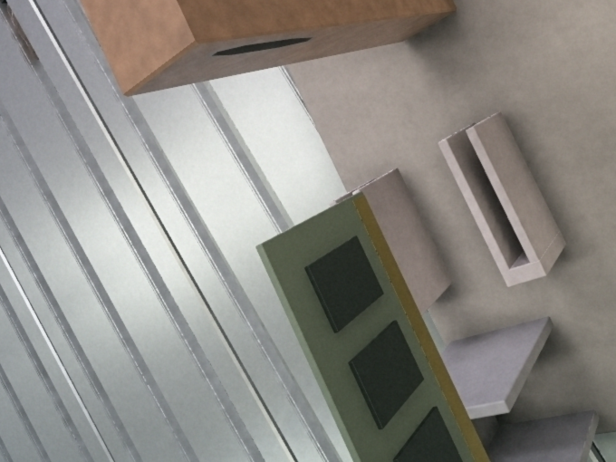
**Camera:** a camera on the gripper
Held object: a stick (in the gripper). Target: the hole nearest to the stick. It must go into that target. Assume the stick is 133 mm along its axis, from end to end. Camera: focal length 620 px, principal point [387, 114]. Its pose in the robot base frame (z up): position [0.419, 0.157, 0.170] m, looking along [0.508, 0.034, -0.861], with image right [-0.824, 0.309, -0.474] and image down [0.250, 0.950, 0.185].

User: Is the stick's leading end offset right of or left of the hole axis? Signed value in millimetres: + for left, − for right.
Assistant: +4.7

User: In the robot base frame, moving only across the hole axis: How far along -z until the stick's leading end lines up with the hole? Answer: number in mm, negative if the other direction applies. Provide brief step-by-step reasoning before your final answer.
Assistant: Move right ≈ 4.7 mm, along [-0.77, -0.12, -0.63]
Move farther from the camera ≈ 15.8 mm, along [0.62, 0.09, -0.78]
z: 4.7 × -0.63 + 15.8 × -0.78 = -15.3 mm
So: +15.3

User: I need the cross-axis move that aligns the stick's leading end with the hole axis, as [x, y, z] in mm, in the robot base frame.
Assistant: [6.3, 0.9, -15.2]

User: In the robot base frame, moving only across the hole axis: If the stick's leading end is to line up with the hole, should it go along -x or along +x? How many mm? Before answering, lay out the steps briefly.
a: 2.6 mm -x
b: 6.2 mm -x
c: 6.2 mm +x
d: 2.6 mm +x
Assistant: Move right ≈ 4.7 mm, along [-0.77, -0.12, -0.63]
Move farther from the camera ≈ 15.8 mm, along [0.62, 0.09, -0.78]
x: 4.7 × -0.77 + 15.8 × 0.62 = 6.2 mm
So: c

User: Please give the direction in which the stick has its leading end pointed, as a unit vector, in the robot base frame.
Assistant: [0.17, -0.99, -0.02]

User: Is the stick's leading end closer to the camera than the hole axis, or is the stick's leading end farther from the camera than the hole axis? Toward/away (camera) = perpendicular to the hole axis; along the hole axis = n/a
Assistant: Closer

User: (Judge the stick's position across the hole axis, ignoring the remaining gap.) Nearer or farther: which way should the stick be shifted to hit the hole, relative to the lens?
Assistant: Farther

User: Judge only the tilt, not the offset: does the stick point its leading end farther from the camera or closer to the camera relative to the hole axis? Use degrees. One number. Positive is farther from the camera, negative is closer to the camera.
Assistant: +1

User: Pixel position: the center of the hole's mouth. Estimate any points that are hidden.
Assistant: [267, 45]

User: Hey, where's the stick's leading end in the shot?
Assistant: [314, 215]

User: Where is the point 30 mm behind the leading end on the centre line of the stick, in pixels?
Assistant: [400, 400]

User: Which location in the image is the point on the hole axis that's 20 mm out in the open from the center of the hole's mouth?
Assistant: [314, 146]

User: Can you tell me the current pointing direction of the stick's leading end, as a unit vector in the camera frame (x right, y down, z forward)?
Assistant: [-0.43, -0.90, 0.07]

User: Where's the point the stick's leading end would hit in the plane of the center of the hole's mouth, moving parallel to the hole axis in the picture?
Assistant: [231, 36]

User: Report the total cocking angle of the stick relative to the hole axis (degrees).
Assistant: 1°
